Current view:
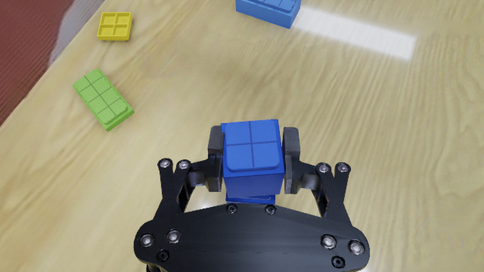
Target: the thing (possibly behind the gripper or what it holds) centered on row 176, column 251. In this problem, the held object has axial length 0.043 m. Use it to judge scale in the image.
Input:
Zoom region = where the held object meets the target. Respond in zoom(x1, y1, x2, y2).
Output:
zoom(210, 110, 310, 210)
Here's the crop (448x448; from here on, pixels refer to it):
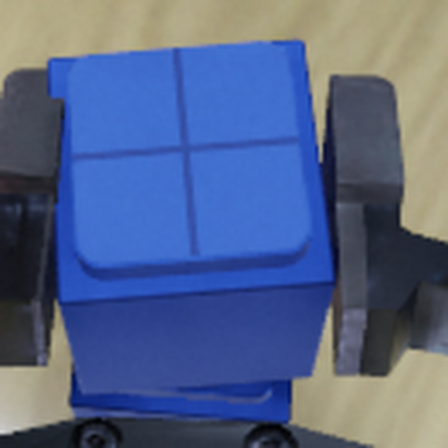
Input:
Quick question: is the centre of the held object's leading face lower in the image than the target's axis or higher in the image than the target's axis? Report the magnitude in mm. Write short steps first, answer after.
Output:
Bottom at [187, 276], target at [186, 297]
Gap along the axis ≈ 3.0 mm
Pushed straight on, it lands at [187, 282]
Its miss has a component of 15.7 px up in the image
Scale that way ≈ 6.88 px/mm
Offset = 15.7 / 6.88 = 2.3 mm
=> higher, 2.3 mm
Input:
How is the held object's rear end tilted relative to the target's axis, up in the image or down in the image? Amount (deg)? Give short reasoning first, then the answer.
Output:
Bottom at [187, 276]
30 mm back along its center line: [186, 193]
If it were straight, that would be at [185, 210]
The difference has a component of 16.9 px up in the image
At about 7.86 px/mm, that's 16.9 / 7.86 = 2.2 mm
Its rear end leans asin(2.2 / 30) = 4° that way, so its bottom points down in the image
=> up, 4°
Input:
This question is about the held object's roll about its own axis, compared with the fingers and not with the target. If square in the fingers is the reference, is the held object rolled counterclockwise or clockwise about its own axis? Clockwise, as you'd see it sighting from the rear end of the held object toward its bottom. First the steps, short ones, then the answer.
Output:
Across its bottom, its midline runs from [74, 285] to [300, 267]
Square in the fingers, that would run from [75, 273] to [301, 279]
So it's rolled about 6° counterclockwise
=> counterclockwise
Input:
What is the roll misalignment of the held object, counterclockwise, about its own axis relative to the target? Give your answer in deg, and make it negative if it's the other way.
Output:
9
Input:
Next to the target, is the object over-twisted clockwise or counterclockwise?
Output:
counterclockwise
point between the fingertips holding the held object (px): [196, 141]
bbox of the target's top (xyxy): [82, 200, 287, 400]
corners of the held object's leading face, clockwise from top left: [69, 181], [287, 164], [313, 377], [80, 395]
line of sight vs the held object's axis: 19°
